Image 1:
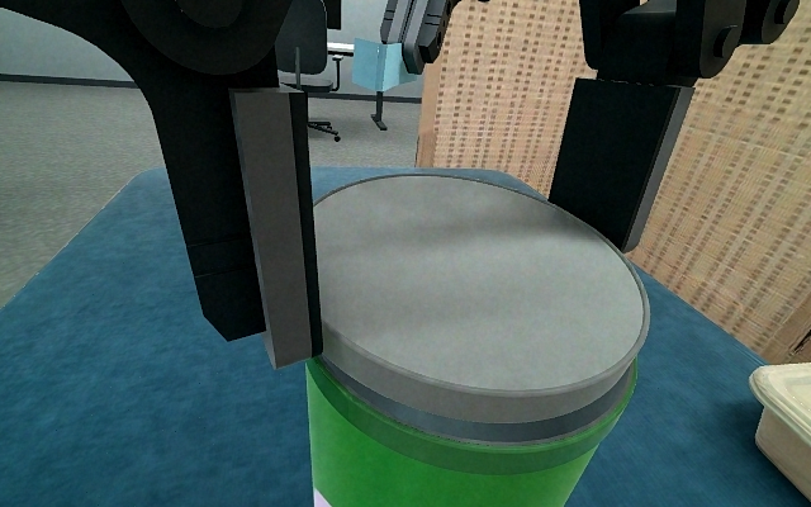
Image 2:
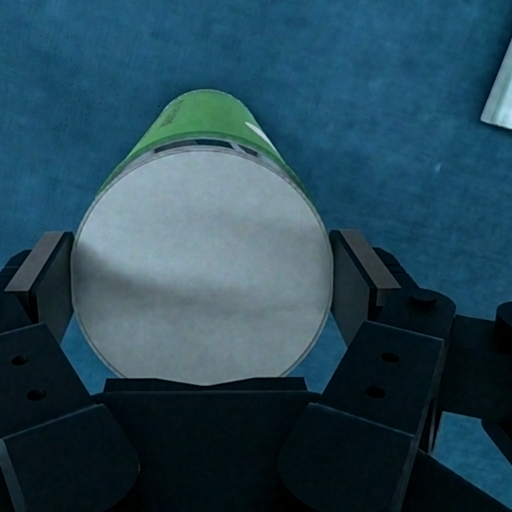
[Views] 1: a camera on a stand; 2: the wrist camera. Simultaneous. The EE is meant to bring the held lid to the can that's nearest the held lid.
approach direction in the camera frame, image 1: [-0.09, 0.86, 0.51]
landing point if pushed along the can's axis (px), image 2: (201,265)
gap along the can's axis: 5 mm
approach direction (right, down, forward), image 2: [0.02, -0.20, 0.98]
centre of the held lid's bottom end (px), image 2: (201,272)
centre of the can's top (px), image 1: (464,299)

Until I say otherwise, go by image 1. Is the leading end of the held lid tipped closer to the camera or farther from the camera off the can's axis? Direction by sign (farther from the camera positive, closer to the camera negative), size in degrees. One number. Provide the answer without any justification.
4

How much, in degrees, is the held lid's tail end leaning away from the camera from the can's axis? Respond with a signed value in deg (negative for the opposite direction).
-4

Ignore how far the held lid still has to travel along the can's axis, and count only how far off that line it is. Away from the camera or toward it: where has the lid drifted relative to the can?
Away from it

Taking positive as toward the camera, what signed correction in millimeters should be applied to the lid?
+3 mm
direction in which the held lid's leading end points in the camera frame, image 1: [-0.11, 0.81, 0.57]
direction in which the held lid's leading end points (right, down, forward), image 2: [0.00, -0.12, 0.99]
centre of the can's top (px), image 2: (202,253)
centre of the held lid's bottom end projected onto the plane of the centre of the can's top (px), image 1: (454,289)

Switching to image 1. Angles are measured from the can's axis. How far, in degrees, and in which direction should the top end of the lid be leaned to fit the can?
2° to the left
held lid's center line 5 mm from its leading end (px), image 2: (201,278)
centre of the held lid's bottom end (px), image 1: (458,270)
